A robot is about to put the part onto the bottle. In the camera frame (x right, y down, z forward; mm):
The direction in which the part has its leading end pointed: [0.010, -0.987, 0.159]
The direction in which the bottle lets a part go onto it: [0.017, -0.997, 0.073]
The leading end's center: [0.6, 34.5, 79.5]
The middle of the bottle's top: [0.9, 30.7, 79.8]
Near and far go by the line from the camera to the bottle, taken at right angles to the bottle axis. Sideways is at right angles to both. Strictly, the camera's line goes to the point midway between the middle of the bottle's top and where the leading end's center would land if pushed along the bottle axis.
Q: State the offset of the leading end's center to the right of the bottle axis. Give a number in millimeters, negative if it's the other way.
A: 0
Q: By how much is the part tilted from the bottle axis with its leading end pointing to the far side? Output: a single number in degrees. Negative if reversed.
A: 5.0
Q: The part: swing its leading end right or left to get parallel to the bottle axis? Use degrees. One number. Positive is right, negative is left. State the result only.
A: 0.5
